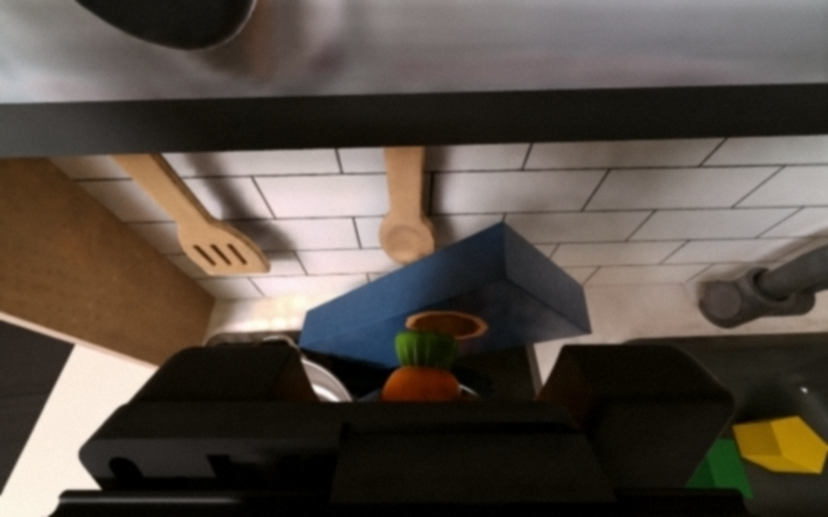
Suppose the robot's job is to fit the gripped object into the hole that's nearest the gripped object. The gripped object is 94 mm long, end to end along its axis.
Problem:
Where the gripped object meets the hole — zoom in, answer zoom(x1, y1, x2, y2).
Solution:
zoom(380, 260, 550, 430)
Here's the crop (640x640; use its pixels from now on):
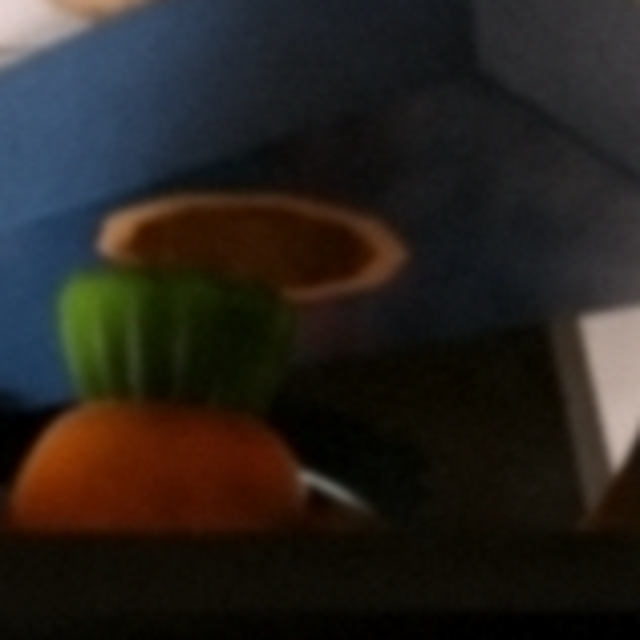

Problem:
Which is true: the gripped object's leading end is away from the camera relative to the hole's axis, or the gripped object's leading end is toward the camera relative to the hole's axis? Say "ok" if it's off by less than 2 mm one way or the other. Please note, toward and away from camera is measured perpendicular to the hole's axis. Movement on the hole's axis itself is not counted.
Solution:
Toward

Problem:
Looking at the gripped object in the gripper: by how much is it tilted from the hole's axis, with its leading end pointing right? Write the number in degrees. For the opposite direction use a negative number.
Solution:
1

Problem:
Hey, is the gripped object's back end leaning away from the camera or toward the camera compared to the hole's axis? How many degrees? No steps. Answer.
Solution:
Away, 5 degrees

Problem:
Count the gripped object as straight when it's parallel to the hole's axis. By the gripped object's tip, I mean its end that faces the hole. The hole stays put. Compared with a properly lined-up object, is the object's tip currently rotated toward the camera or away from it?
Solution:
The tip is rotated 5° toward the camera.

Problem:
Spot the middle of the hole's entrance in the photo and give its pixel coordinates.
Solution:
[249, 251]

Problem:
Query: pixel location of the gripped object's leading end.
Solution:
[182, 267]

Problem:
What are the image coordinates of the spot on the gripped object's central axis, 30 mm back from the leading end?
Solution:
[163, 515]

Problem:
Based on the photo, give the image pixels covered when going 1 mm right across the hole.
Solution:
7.4

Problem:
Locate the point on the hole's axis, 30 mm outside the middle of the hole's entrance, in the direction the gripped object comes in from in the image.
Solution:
[241, 486]

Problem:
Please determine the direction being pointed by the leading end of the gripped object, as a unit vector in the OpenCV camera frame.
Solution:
[0.09, -0.90, 0.43]

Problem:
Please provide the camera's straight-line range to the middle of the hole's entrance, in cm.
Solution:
17.2 cm

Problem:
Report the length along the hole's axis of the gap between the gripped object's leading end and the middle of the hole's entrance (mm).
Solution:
4.4 mm

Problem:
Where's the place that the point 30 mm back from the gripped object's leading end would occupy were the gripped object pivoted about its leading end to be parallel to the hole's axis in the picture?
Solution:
[166, 512]

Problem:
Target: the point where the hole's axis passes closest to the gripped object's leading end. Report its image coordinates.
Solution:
[248, 283]

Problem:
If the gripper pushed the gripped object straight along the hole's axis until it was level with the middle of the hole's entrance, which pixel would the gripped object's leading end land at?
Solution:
[184, 235]
